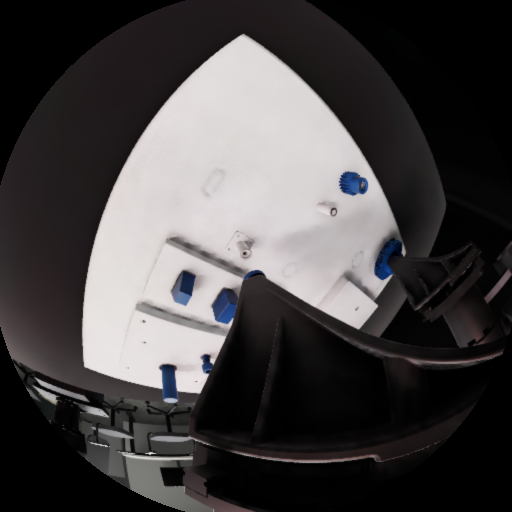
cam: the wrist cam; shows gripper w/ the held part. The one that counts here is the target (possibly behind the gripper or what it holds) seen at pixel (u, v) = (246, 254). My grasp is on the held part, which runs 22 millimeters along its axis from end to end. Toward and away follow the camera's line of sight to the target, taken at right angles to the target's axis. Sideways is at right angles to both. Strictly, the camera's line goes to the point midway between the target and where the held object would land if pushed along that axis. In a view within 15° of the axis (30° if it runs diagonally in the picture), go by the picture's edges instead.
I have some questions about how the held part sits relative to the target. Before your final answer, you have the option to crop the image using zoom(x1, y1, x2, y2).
zoom(220, 200, 320, 300)
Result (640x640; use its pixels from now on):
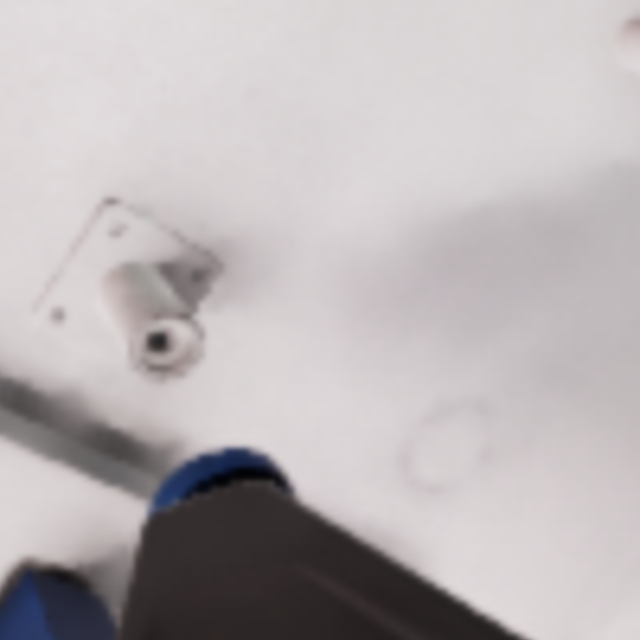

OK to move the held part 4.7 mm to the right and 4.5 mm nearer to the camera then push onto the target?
No. Tilt the held part's back end 4 degrees nearer to the camera, pivoting on its leading end. Then make that move, and guide it straight on.
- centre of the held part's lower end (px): [216, 507]
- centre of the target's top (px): [168, 349]
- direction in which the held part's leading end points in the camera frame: [-0.36, -0.49, 0.79]
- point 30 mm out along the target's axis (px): [275, 500]
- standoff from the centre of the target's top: 20.9 mm
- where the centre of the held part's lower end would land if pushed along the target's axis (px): [151, 403]
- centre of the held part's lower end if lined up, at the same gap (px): [238, 447]
